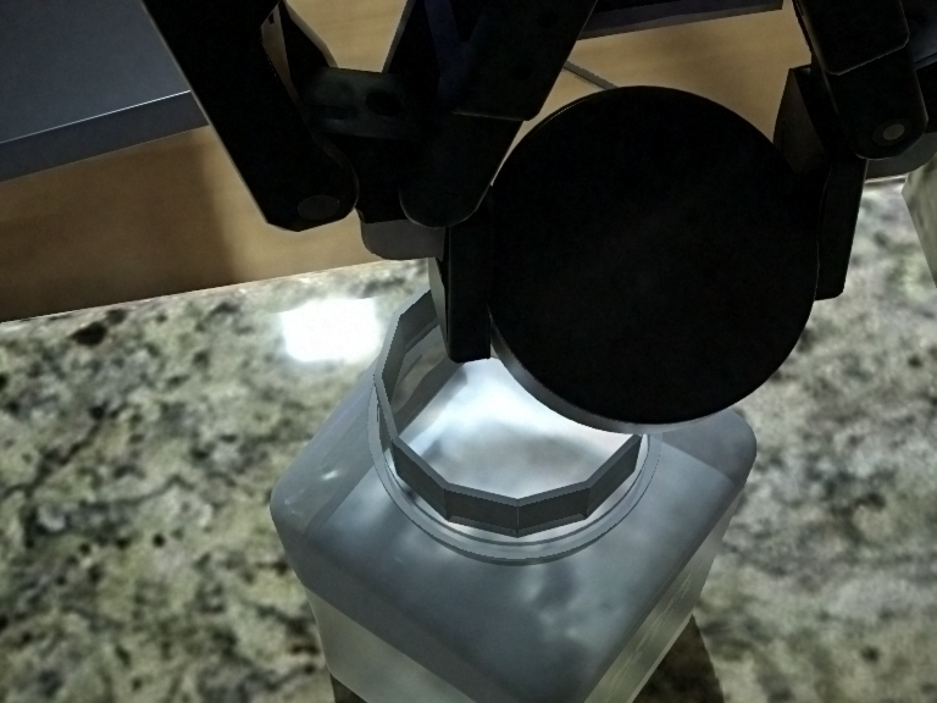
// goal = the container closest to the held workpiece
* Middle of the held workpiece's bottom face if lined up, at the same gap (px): (516, 342)
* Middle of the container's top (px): (515, 373)
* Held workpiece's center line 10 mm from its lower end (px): (642, 263)
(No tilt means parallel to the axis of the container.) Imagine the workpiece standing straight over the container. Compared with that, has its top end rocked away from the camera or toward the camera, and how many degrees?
Toward the camera, 19 degrees.
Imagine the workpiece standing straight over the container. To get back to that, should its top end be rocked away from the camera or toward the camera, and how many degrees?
Away from the camera, 19 degrees.
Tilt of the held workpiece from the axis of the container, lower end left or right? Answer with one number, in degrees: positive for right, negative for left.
-6
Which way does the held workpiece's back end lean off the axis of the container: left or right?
Right
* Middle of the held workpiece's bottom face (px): (633, 273)
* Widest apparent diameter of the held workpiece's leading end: 323 px
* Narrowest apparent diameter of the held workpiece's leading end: 309 px
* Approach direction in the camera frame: [0.02, 0.44, 0.90]
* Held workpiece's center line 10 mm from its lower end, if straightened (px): (638, 244)
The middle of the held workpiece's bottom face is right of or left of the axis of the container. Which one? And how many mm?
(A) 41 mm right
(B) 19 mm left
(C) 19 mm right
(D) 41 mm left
C
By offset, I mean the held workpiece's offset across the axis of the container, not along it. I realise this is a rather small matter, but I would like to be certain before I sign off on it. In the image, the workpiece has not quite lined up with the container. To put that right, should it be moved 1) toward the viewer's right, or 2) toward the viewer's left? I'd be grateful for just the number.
2
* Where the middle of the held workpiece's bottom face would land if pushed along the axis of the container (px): (628, 306)
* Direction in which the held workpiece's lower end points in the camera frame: [-0.05, 0.12, 0.99]
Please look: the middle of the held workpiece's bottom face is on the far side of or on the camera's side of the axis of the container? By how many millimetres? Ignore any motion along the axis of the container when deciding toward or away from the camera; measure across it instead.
15 mm to the far side
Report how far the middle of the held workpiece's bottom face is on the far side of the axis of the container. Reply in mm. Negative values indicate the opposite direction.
15
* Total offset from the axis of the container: 24 mm
